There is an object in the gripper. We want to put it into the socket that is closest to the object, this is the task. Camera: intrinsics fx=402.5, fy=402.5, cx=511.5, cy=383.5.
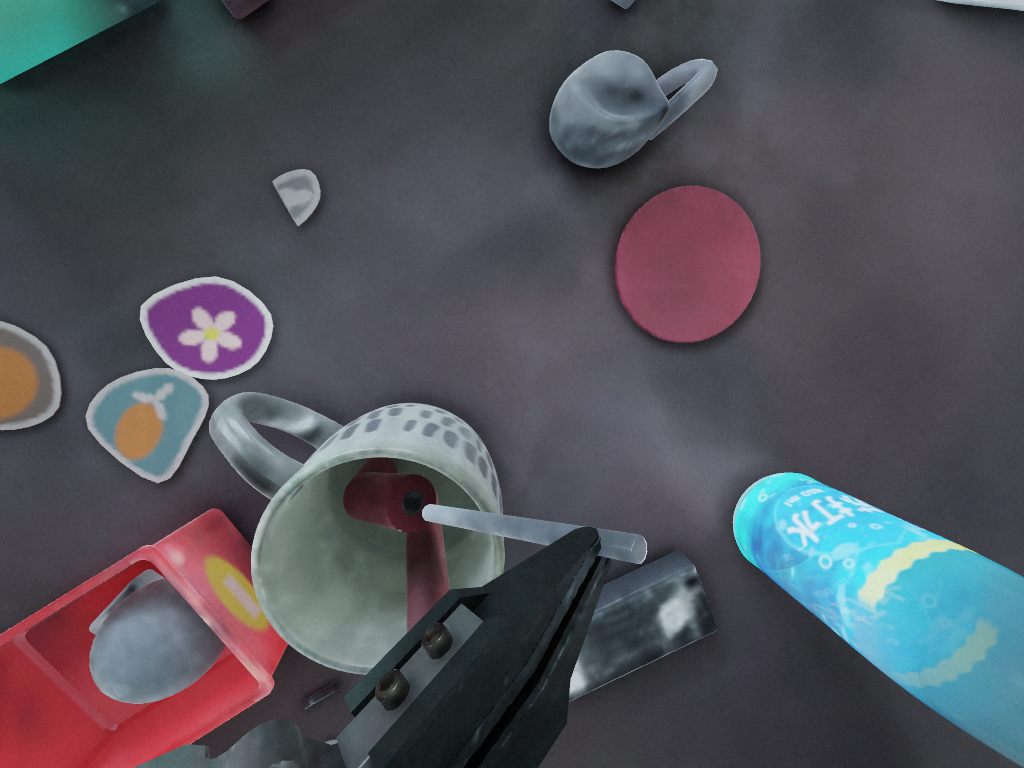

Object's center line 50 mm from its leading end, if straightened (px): (519, 527)
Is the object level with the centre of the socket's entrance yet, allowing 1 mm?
No
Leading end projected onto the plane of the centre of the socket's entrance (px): (406, 508)
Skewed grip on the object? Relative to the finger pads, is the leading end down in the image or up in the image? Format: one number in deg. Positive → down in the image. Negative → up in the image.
0
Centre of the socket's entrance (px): (412, 502)
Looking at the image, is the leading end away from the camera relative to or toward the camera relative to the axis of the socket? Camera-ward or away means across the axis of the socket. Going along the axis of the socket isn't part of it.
Toward
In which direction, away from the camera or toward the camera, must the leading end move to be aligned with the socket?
Away
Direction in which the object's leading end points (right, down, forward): [-0.68, 0.13, 0.72]
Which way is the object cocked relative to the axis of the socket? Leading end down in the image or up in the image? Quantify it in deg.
0°
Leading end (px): (428, 512)
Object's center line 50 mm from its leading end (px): (517, 527)
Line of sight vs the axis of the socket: 32°
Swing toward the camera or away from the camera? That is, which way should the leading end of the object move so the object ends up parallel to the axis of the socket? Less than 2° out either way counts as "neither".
neither
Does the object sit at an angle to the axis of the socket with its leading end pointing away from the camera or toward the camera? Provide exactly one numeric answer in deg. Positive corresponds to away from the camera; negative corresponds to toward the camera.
1
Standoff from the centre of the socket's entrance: 16.8 mm
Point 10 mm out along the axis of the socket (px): (425, 504)
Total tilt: 1°
